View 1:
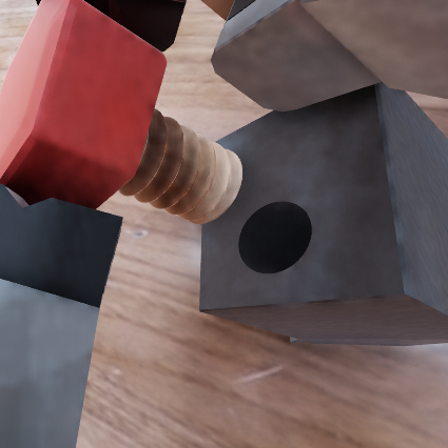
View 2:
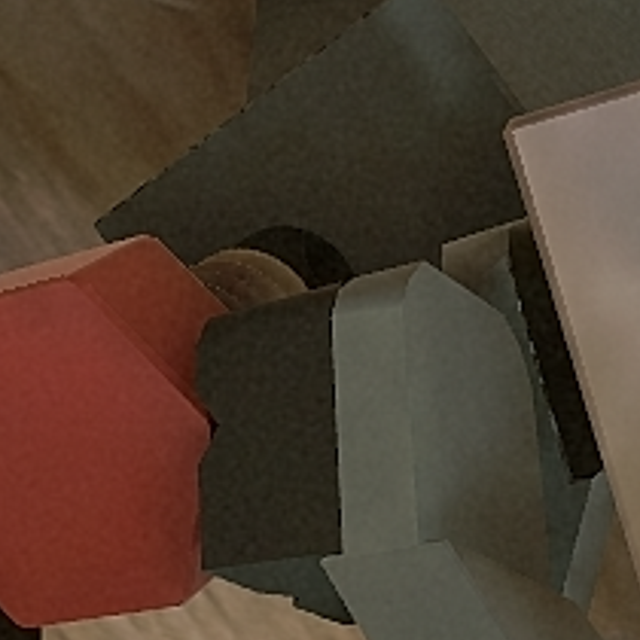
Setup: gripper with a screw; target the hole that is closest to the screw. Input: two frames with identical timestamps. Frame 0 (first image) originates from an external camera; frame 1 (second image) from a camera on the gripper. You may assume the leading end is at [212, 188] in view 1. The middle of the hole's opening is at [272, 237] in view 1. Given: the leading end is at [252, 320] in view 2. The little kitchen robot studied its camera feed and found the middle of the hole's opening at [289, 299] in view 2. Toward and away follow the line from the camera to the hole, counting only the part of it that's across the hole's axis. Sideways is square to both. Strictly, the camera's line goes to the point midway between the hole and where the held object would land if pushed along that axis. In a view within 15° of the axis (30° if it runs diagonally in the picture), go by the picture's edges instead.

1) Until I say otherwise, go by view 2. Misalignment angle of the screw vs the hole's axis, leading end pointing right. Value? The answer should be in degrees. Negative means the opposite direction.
2
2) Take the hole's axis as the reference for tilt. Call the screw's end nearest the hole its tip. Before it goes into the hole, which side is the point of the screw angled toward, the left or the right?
It's angled toward the right.
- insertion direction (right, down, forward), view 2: [0.50, -0.23, 0.84]
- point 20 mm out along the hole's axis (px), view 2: [195, 368]
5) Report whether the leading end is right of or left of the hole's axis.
right
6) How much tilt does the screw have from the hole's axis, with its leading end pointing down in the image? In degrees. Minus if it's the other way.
0
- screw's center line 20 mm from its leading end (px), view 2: [138, 397]
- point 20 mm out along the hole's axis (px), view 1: [191, 198]
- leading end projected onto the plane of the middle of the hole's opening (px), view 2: [319, 272]
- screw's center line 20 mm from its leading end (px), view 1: [109, 140]
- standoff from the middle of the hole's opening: 14.8 mm
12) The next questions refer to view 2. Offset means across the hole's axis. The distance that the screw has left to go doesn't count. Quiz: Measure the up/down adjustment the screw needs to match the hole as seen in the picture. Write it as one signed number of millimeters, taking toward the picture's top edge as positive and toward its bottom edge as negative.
-2.9 mm
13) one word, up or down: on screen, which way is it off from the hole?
up
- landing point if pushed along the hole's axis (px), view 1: [268, 217]
